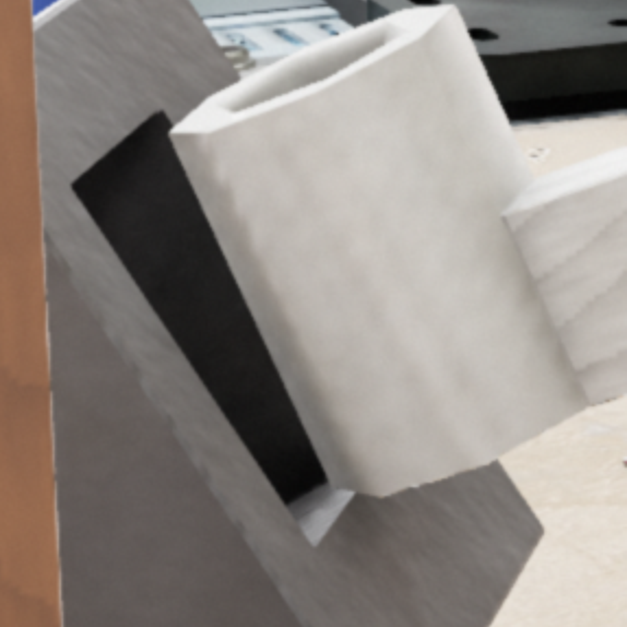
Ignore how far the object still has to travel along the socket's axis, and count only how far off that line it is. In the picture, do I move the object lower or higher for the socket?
Move it lower in the picture.

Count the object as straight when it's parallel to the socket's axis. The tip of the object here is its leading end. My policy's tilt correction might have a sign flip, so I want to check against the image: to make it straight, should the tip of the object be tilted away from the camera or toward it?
The tip should be tilted toward the camera.

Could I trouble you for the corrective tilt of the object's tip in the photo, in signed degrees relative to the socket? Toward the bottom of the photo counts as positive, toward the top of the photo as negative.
+11°

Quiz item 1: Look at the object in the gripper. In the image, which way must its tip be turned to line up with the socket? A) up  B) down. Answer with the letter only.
B
